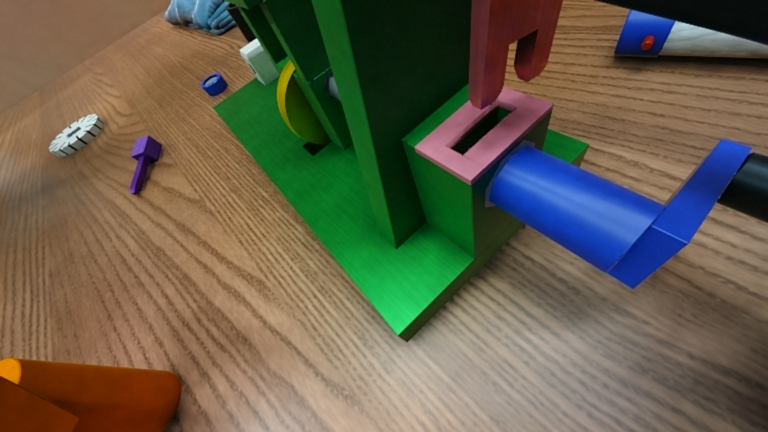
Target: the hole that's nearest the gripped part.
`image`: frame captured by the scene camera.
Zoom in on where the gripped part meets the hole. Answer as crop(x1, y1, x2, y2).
crop(410, 0, 650, 240)
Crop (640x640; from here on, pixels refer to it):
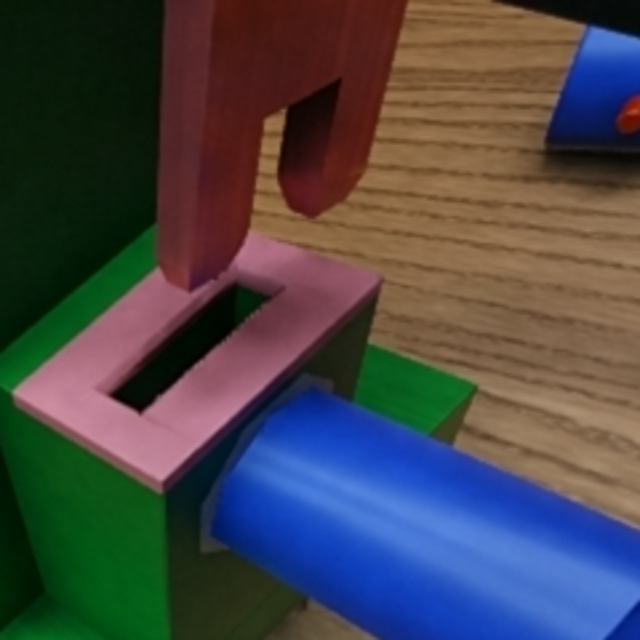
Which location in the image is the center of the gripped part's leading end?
(257, 241)
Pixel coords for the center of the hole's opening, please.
(191, 335)
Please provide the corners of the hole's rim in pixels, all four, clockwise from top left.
(99, 387), (236, 266), (283, 283), (142, 410)
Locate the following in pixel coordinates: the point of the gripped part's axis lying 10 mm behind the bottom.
(275, 117)
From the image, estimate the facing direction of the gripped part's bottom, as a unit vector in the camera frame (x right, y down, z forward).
[0.20, 0.60, 0.77]
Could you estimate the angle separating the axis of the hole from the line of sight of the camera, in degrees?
49
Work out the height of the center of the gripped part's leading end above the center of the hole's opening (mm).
10.6
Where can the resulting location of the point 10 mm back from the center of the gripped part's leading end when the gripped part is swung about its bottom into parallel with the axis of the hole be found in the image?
(267, 125)
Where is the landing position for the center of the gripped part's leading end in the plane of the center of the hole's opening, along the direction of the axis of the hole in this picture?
(249, 336)
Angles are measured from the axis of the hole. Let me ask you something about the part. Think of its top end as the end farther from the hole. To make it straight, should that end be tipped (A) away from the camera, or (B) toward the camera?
B
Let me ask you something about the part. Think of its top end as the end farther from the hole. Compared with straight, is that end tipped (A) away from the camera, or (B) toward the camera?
A
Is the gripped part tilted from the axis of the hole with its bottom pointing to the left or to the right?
left
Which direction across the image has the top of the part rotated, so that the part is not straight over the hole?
Right
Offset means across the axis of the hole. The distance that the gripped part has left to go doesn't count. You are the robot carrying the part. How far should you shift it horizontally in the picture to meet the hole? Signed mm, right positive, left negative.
-5.4 mm
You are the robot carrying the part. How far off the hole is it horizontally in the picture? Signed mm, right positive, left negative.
+5.4 mm
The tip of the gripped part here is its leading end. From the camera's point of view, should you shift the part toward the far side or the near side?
The far side
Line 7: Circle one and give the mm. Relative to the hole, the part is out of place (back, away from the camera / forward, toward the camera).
Forward, toward the camera, 0.8 mm
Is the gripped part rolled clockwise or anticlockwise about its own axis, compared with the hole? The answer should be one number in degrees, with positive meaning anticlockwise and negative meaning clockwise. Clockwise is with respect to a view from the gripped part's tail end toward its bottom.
-6
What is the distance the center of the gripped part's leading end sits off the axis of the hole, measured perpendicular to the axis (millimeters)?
5.5
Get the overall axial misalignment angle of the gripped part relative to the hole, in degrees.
7
